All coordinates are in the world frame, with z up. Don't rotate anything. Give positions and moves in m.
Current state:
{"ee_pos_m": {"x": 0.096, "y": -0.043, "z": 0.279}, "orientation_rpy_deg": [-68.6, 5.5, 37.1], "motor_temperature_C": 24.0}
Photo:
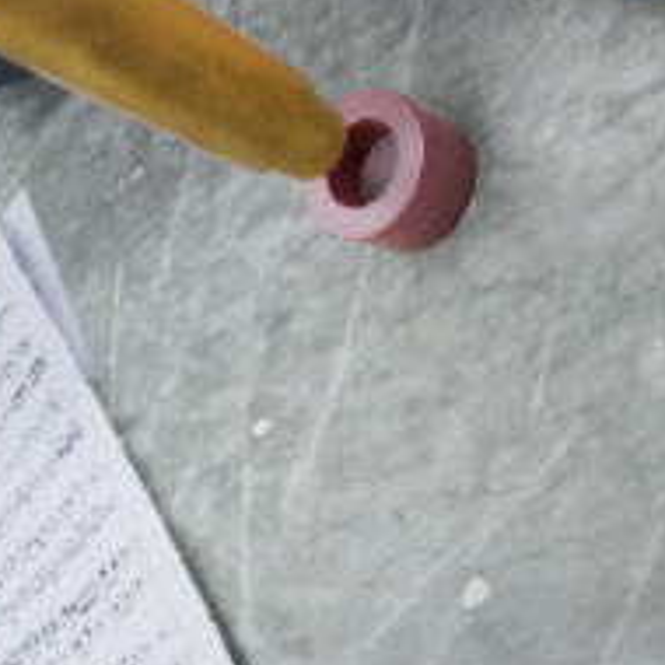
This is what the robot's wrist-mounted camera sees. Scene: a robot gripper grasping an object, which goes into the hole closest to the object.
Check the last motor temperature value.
24.0 C
